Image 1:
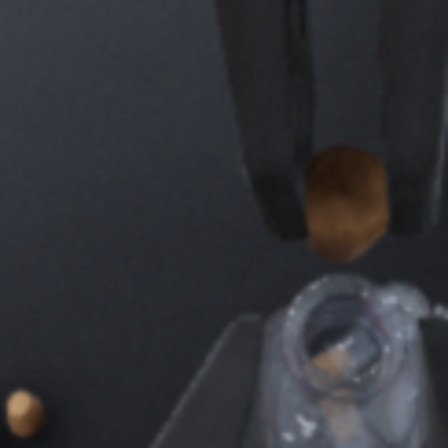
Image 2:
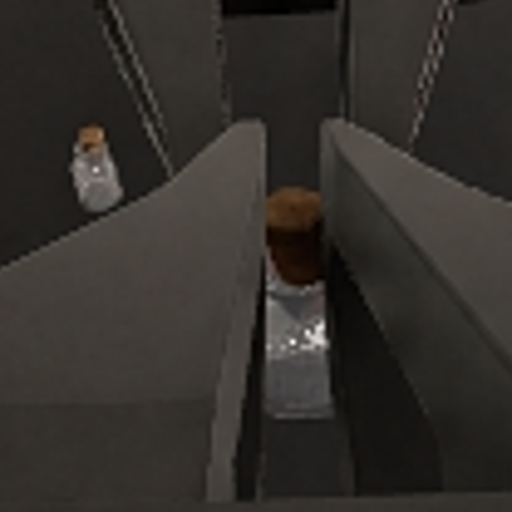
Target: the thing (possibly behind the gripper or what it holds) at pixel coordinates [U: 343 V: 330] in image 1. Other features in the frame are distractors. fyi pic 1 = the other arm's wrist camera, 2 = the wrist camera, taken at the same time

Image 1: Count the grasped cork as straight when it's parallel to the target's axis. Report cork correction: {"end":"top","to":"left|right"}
{"end":"top","to":"left"}
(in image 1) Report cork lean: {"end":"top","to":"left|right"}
{"end":"top","to":"right"}
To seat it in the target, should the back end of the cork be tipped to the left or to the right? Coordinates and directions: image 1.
left
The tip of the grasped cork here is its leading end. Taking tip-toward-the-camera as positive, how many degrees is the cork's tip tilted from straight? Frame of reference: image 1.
-4 degrees
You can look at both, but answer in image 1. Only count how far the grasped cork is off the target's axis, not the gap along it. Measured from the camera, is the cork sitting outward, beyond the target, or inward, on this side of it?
Outward
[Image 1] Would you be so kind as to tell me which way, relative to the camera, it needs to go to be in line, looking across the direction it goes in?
Toward the camera
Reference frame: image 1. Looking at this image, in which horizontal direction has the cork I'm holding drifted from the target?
To the left.
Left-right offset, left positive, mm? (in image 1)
1 mm
